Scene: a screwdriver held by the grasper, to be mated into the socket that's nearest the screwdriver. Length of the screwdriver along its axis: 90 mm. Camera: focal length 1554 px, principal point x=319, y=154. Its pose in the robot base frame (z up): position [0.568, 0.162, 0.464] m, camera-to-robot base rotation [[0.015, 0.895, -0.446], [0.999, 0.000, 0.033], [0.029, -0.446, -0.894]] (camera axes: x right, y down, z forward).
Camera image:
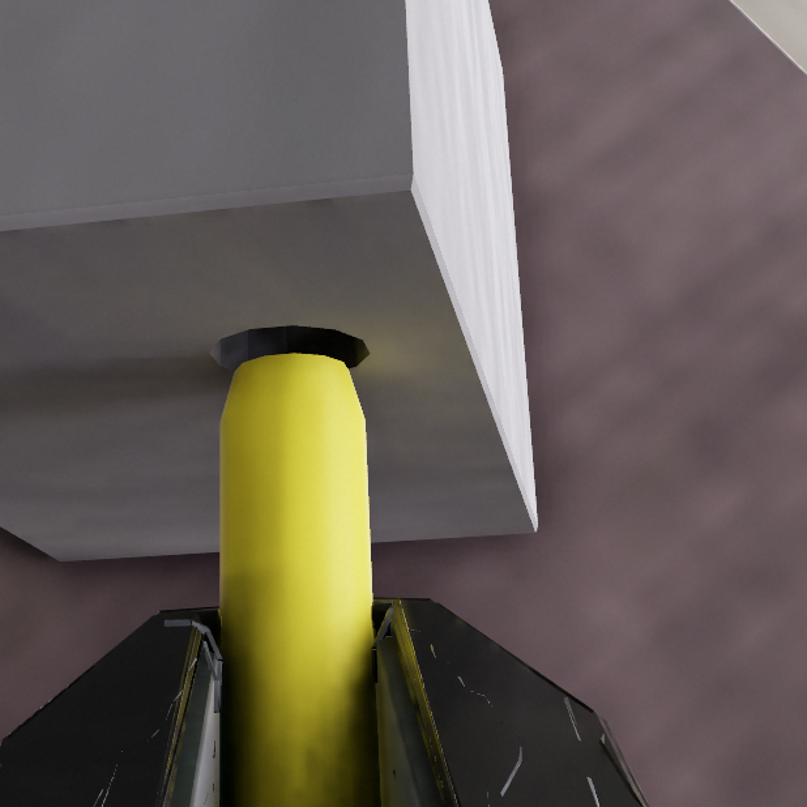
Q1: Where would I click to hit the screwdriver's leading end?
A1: x=291, y=371
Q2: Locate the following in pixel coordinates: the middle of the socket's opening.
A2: x=290, y=353
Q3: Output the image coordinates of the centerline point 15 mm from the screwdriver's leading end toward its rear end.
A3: x=297, y=636
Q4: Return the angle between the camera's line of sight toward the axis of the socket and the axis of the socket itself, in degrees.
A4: 70.8°
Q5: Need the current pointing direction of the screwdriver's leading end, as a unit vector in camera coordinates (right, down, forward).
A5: [-0.03, -0.90, 0.43]
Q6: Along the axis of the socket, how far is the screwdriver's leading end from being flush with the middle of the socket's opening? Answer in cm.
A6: 0.1 cm
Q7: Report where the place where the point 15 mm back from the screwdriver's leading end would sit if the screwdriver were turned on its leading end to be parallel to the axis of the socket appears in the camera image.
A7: x=293, y=636
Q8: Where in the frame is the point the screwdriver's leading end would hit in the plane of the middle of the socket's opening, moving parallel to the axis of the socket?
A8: x=291, y=362
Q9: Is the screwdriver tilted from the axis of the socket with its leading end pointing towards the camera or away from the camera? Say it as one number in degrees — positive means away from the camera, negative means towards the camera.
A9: -0.9
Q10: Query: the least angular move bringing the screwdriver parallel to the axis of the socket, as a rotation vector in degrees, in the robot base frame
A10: [0, -1, -1]
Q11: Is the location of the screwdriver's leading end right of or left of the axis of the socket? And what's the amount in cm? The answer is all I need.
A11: 0.0 cm
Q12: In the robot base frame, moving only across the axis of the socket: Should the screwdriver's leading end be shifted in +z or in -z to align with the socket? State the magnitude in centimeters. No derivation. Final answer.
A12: +z, 0.2 cm
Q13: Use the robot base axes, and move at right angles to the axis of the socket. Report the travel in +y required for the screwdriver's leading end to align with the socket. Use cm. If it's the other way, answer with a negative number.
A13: 0.0
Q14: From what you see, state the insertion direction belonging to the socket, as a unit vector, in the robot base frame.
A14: [-1.00, 0.00, 0.00]
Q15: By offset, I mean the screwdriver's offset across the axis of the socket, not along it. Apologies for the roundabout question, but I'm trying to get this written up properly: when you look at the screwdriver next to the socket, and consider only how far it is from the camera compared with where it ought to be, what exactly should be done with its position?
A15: Move it closer to the camera
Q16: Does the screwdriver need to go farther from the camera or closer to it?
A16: Closer to the camera, by 2 mm.
